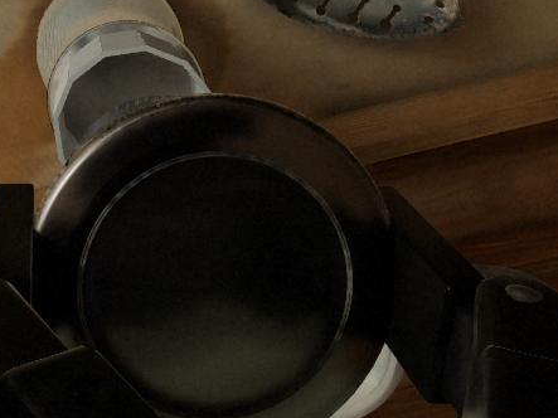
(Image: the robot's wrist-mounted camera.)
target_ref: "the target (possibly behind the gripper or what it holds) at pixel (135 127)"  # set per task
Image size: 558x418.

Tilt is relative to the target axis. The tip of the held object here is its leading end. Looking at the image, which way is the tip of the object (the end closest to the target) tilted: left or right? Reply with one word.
left
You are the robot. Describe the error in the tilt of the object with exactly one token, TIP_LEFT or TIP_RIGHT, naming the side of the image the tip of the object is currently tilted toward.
TIP_LEFT
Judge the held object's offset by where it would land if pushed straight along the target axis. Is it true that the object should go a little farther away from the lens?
No
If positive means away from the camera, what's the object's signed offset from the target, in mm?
+15 mm
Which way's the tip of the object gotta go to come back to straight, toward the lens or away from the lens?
Toward
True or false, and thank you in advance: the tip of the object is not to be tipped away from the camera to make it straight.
True
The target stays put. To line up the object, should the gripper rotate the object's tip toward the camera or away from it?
Rotate the tip 2° toward the camera.
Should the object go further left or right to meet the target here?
left
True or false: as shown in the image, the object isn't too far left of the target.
True
